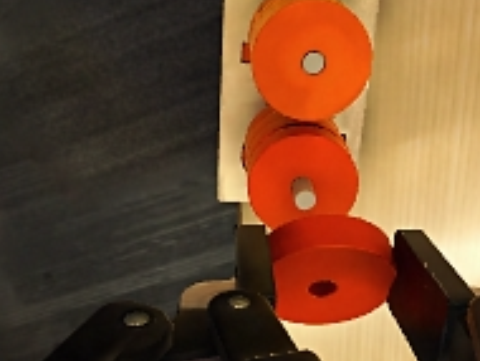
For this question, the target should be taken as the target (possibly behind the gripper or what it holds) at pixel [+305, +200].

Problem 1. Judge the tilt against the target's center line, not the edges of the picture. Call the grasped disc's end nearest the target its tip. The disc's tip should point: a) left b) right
a
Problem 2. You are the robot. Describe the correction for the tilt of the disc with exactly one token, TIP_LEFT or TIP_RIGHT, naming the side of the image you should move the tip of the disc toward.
TIP_LEFT
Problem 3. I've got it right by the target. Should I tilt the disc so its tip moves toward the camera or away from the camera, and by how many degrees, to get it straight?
Tip away from the camera, 24°
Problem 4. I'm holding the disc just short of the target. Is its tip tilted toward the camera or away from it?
Toward the camera.
